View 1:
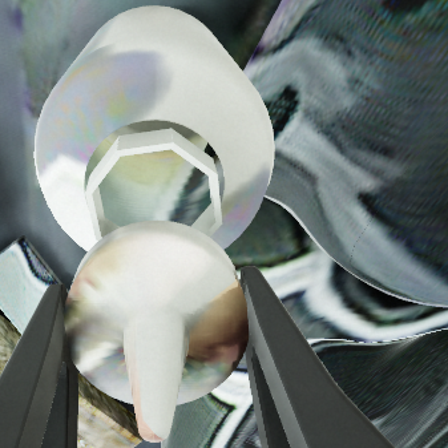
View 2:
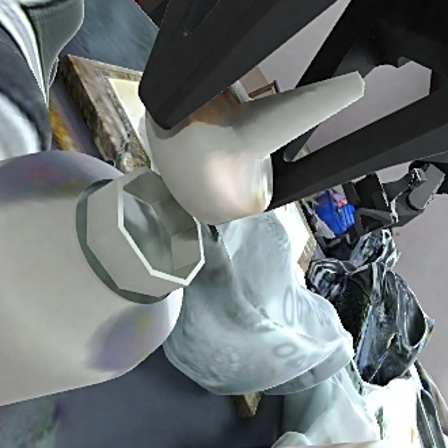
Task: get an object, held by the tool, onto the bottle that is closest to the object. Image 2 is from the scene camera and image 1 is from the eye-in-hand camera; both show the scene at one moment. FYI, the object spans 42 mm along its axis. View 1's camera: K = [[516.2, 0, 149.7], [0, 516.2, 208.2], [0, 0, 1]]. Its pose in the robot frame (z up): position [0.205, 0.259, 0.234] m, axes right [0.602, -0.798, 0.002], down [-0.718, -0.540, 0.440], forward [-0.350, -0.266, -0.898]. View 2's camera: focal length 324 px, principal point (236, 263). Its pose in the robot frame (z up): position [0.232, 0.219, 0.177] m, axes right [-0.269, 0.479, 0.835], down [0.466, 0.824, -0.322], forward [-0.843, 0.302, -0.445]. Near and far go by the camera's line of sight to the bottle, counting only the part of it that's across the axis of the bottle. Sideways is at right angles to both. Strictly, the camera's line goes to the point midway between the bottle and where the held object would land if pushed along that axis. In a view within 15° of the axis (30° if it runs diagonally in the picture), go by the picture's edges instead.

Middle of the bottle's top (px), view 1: (154, 208)
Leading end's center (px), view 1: (156, 298)
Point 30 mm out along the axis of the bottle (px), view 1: (156, 284)
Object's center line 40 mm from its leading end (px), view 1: (154, 425)
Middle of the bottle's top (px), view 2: (166, 224)
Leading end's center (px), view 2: (196, 156)
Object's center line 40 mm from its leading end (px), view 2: (356, 85)
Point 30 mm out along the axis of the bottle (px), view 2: (273, 170)
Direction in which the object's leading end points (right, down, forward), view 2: [-0.85, 0.19, 0.50]
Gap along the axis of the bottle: 10 mm
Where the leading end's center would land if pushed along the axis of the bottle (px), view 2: (167, 173)
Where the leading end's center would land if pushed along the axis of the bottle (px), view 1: (155, 272)
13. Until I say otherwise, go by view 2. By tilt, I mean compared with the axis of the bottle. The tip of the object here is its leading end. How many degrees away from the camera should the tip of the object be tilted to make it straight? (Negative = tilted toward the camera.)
-6°
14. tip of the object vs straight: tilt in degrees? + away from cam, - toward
+6°
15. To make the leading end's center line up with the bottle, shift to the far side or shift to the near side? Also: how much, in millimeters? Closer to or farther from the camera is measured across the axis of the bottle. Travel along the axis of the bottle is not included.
Near side, 13 mm
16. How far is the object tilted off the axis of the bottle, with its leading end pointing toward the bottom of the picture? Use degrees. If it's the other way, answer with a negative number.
-6
